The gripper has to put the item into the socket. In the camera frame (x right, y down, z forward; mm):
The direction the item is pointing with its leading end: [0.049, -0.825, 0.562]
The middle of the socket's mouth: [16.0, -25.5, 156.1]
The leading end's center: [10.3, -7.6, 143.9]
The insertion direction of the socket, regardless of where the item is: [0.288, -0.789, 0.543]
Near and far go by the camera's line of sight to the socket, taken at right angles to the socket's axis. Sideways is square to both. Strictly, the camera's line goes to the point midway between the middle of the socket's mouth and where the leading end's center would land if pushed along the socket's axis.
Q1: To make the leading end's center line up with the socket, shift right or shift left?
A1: left

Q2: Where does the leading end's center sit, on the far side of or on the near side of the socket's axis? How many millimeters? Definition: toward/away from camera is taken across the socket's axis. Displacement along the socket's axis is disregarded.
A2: 0.1 mm to the far side

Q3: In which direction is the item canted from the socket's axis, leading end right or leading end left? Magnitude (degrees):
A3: 13.8° left
